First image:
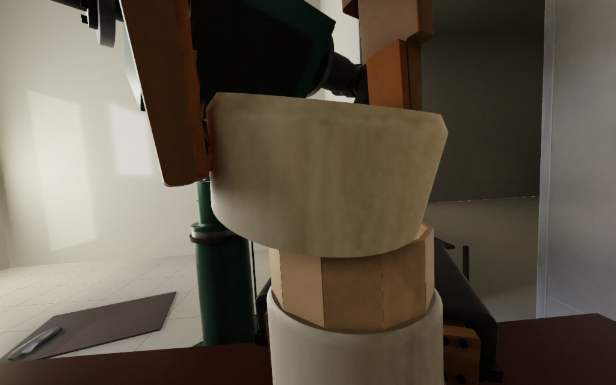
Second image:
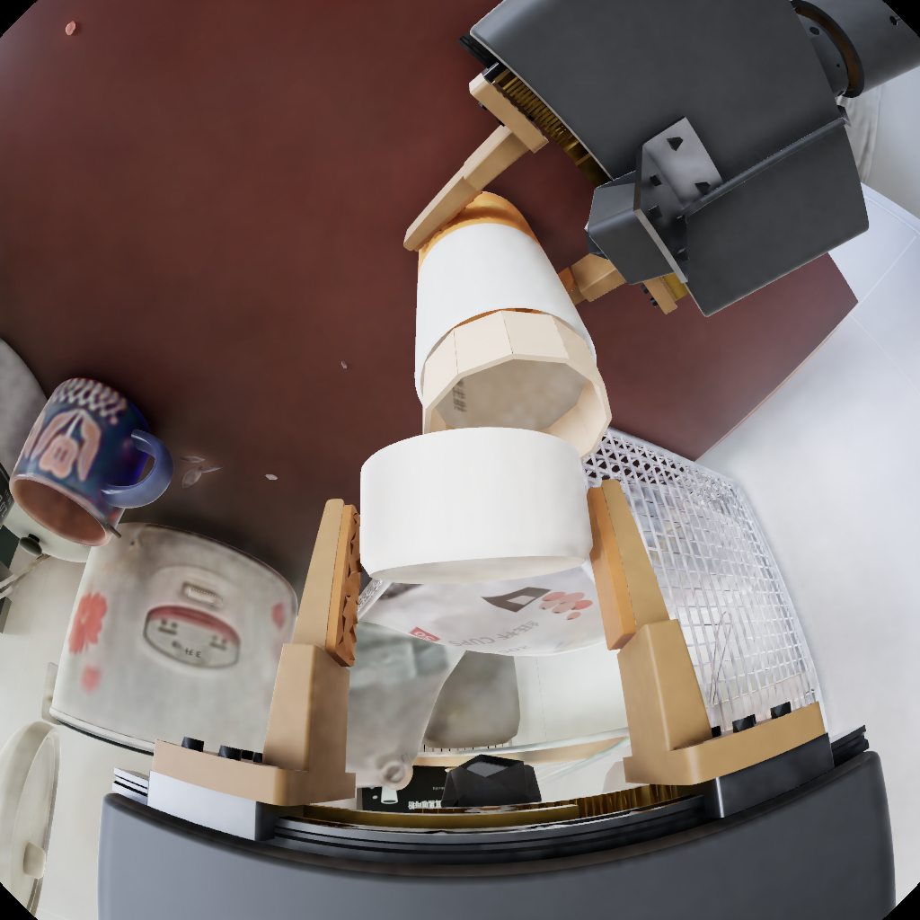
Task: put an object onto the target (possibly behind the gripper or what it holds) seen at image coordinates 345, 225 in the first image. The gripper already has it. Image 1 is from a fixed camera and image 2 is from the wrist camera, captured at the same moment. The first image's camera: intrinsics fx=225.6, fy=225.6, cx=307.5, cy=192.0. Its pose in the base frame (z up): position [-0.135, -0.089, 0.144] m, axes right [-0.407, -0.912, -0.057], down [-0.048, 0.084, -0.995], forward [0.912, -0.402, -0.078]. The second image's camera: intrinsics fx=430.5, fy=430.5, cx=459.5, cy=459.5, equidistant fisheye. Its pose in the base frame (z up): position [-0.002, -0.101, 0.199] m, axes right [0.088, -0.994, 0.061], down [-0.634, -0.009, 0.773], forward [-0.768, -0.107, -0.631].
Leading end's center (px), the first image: (315, 198)
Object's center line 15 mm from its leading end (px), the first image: (322, 141)
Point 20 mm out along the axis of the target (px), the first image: (342, 160)
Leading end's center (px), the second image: (471, 474)
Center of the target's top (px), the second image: (518, 431)
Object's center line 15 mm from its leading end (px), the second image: (475, 537)
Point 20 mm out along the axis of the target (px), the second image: (532, 498)
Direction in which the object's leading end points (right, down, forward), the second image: [-0.06, -0.93, 0.36]
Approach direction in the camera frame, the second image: [-0.06, -0.77, 0.63]
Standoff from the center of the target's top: 9.9 mm
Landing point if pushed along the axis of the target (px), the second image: (468, 443)
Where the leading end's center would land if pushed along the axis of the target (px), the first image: (317, 234)

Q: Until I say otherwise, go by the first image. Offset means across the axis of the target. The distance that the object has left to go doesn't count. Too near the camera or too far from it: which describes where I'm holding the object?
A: Too near the camera.

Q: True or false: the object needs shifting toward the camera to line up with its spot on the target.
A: False

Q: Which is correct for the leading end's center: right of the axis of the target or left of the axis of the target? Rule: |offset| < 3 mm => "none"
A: Left

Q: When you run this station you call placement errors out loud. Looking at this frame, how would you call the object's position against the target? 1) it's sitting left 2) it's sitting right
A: 1

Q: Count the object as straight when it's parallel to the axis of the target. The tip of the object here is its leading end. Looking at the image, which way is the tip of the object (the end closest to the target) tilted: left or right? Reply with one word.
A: left

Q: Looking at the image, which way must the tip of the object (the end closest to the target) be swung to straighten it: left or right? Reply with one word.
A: right

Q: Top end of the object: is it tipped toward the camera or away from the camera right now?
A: toward

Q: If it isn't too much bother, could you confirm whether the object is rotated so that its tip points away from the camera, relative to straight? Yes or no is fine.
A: Yes
